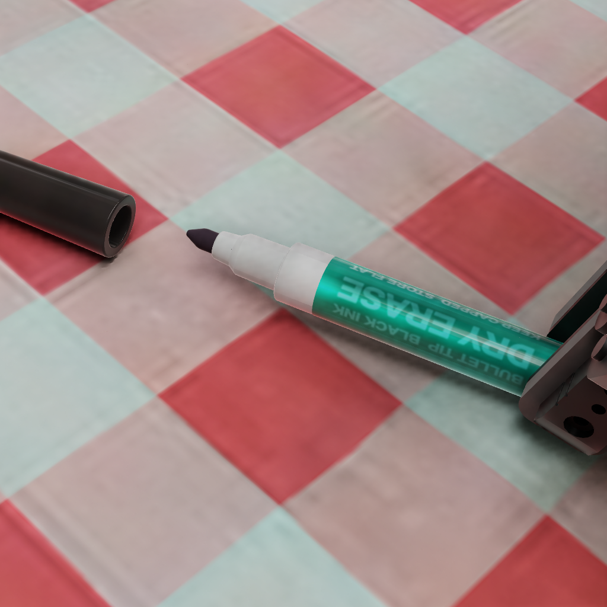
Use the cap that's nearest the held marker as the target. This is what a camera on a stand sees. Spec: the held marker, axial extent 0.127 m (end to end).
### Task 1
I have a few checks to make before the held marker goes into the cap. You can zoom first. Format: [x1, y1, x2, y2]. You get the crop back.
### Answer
[70, 70, 330, 330]
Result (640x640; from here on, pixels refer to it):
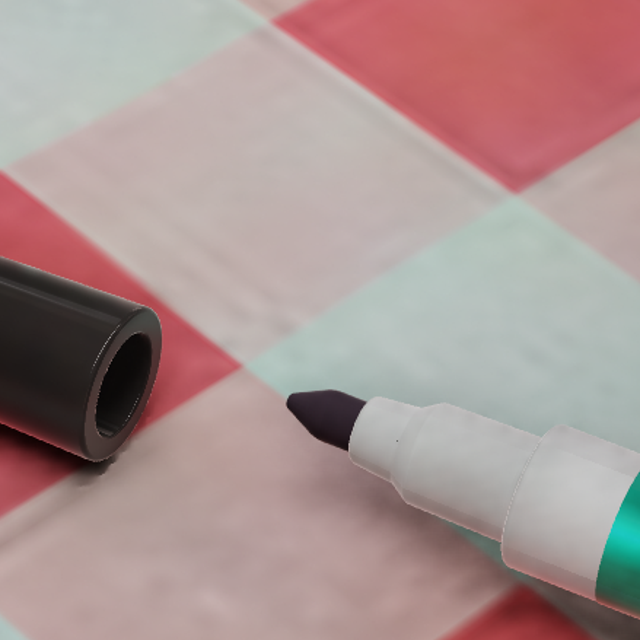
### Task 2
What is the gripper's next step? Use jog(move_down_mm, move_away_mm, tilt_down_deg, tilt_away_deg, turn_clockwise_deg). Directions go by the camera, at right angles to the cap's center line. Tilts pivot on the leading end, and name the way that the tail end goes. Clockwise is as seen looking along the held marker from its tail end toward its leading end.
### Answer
jog(4.5, 2.9, 0, -1, 0)
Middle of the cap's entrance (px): [123, 385]
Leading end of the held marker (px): [288, 399]
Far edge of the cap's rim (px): [142, 392]
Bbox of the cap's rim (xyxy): [96, 333, 150, 436]
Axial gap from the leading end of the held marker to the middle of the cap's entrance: 18 mm
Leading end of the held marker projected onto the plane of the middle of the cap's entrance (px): [129, 339]
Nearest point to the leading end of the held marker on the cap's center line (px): [280, 446]
